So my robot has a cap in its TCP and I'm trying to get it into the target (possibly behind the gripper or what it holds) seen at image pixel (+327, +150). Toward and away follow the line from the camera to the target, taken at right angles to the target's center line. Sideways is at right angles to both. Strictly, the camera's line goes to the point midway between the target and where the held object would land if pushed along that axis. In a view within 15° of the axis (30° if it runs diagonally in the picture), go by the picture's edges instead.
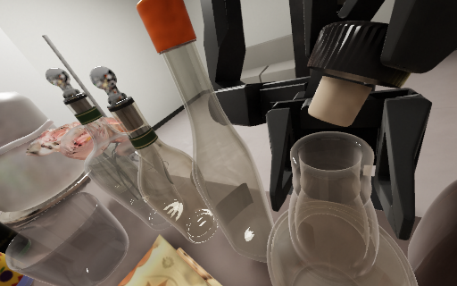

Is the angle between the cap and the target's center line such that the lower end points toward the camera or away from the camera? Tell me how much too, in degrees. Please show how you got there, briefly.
If it were straight, the cap would be seen about 61° from end-on
It's seen about 82° from end-on
Its upper end leans 82 - 61 = 21° away from the camera, so its lower end points toward the camera
Final answer: 21 degrees toward
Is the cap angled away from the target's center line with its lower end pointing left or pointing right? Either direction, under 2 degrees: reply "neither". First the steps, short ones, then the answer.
Lower end at (327, 119)
20 mm back along its center line: (356, 61)
If it were straight, that would be at (326, 63)
The difference has a component of 31.9 px right
At about 3.81 px/mm, that's 31.9 / 3.81 = 8.4 mm
Its upper end leans asin(8.4 / 20) = 25° that way, so its lower end points left
Final answer: Left
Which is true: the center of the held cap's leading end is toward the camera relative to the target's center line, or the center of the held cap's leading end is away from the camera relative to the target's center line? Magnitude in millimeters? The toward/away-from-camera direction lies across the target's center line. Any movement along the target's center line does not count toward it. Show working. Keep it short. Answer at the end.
Lower end at (327, 119), target at (327, 150)
Gap along the axis ≈ 14.9 mm
Pushed straight in, it lands at (327, 150)
Its miss has a component of 0.2 px away from the camera
Scale that way ≈ 1.49 px/mm
Offset = 0.2 / 1.49 = 0.1 mm
Final answer: 0.1 mm away
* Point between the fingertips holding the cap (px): (352, 65)
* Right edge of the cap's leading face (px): (350, 126)
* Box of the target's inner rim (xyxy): [298, 135, 362, 169]
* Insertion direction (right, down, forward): [0.30, 0.81, 0.51]
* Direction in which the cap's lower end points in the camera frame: [-0.23, 0.88, 0.42]
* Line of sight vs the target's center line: 52 degrees
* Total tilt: 32 degrees
